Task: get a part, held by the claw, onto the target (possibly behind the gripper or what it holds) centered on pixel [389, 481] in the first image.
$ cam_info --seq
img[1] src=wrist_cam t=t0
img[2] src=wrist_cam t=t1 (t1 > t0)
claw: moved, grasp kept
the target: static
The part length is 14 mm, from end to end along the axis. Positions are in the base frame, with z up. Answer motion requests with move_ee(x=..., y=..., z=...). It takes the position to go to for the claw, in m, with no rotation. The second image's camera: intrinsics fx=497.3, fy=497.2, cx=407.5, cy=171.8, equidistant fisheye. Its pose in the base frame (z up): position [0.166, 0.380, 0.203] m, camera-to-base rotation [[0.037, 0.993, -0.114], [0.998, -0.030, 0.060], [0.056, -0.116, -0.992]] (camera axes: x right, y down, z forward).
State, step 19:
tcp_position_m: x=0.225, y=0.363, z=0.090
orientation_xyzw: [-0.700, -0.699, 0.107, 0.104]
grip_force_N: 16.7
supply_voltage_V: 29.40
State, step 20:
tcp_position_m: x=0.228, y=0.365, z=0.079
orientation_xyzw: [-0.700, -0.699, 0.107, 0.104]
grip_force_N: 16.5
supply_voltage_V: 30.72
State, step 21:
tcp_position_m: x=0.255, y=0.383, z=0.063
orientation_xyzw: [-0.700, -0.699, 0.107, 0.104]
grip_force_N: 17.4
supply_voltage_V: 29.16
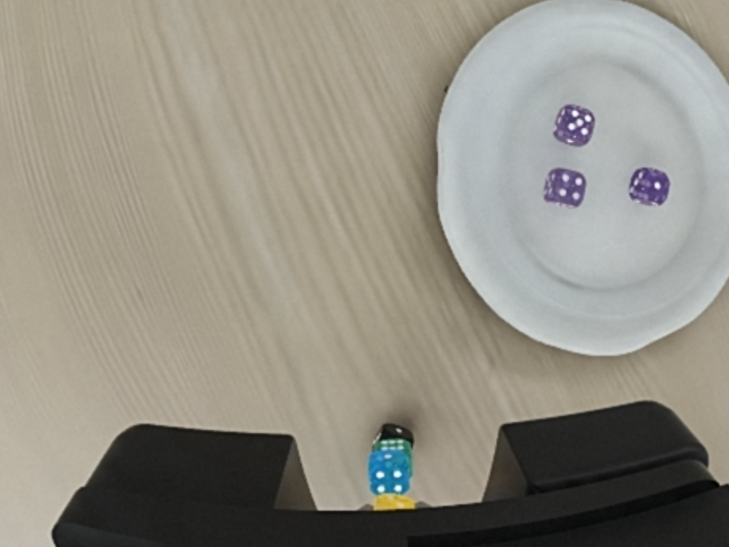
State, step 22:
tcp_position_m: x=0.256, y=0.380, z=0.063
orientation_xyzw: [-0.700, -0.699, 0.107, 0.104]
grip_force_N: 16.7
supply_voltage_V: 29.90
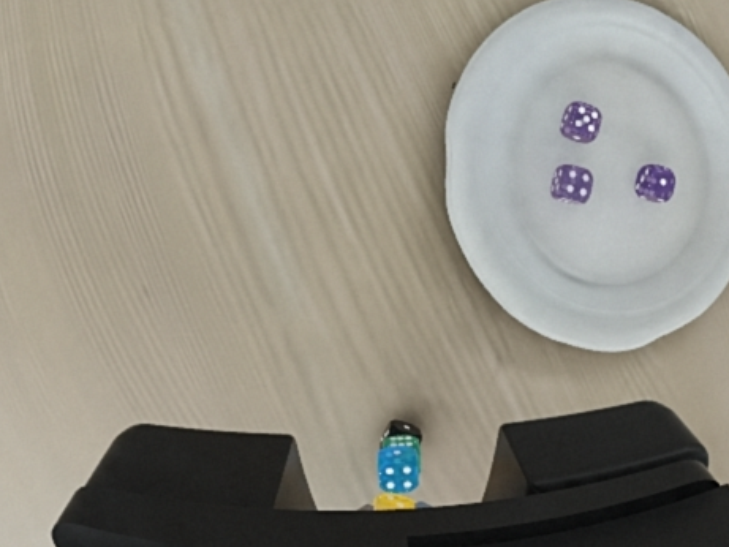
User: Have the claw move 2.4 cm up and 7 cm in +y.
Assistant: move_ee(x=0.256, y=0.450, z=0.087)

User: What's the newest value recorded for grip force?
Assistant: 16.7 N
